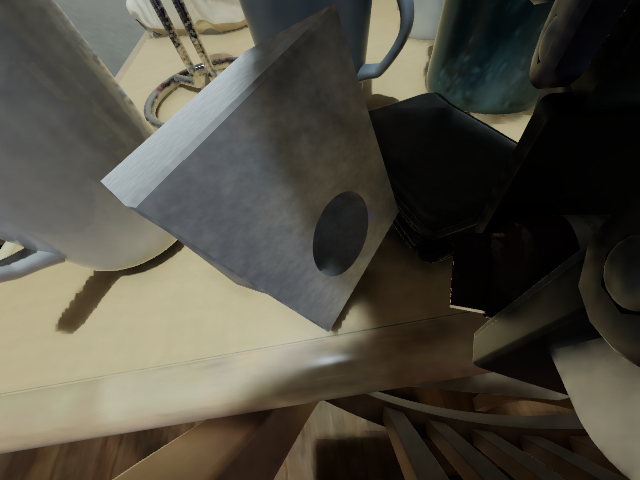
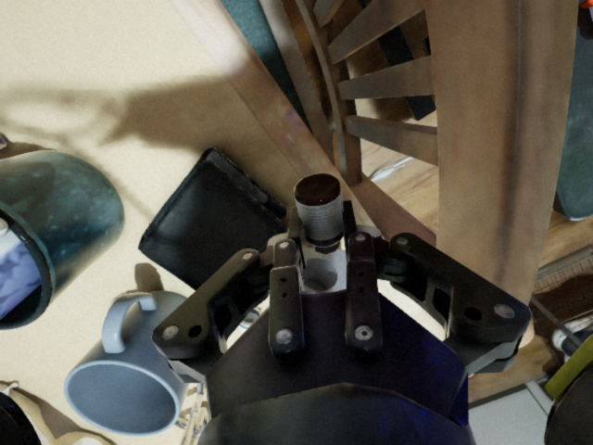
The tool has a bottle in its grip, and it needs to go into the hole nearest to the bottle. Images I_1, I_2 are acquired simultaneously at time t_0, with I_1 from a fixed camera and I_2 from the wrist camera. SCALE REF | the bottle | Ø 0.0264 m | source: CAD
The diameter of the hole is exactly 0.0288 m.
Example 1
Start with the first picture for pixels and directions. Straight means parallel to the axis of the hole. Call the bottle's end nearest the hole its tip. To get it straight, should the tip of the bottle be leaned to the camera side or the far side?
Lean it 10° to the far side.

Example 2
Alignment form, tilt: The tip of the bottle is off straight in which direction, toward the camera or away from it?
The tip is off straight by 10° toward the camera.

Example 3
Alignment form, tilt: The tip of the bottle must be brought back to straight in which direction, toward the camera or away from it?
The tip must be brought back 10° away from the camera.

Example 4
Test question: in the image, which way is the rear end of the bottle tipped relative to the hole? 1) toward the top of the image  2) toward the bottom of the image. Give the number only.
1

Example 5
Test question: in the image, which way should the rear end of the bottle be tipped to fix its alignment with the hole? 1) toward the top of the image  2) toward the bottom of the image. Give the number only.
2
